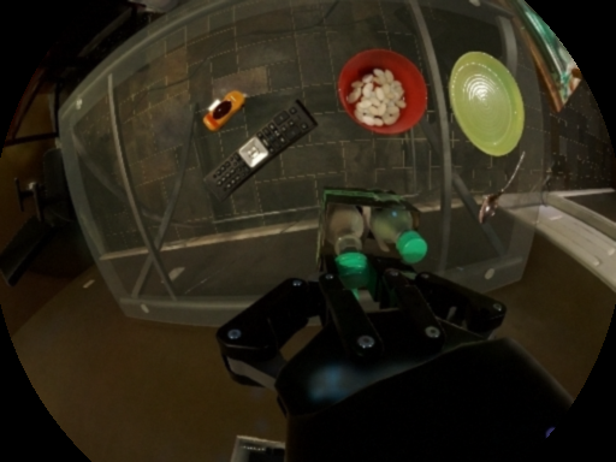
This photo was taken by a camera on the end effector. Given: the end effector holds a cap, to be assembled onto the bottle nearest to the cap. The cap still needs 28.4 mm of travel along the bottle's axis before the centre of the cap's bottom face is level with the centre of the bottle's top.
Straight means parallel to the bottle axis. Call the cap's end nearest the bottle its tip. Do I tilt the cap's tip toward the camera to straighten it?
No.
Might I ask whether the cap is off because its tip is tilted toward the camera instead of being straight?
Yes
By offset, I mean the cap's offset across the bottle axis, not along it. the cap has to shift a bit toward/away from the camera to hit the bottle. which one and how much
away, 11.0 mm
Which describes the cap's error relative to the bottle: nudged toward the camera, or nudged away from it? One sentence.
It's nudged toward the camera.
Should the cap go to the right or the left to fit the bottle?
It should go to the right.
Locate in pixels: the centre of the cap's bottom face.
(349, 261)
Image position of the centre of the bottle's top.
(350, 255)
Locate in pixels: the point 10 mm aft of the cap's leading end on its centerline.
(351, 273)
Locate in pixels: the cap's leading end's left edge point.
(332, 264)
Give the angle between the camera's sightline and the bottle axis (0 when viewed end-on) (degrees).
30°
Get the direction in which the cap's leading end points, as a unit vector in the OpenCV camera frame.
[0.00, -0.77, 0.64]
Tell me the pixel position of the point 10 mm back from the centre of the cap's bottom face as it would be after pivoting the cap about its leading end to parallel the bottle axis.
(351, 269)
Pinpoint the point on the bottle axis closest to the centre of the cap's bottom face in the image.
(354, 273)
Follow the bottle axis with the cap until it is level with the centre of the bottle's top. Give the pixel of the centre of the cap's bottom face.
(345, 244)
